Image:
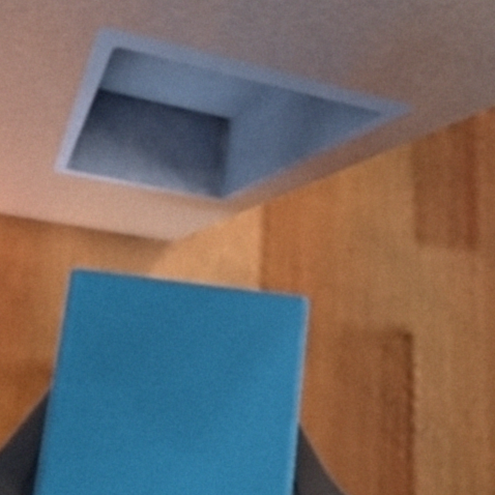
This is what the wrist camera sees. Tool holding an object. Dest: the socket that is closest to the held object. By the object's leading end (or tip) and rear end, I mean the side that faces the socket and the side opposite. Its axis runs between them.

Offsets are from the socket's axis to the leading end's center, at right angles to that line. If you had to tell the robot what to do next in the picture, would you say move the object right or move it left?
I'd say move it left.

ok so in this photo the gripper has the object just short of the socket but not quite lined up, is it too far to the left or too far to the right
too far to the right

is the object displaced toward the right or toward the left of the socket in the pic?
toward the right

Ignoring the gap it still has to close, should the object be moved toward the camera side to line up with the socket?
Yes
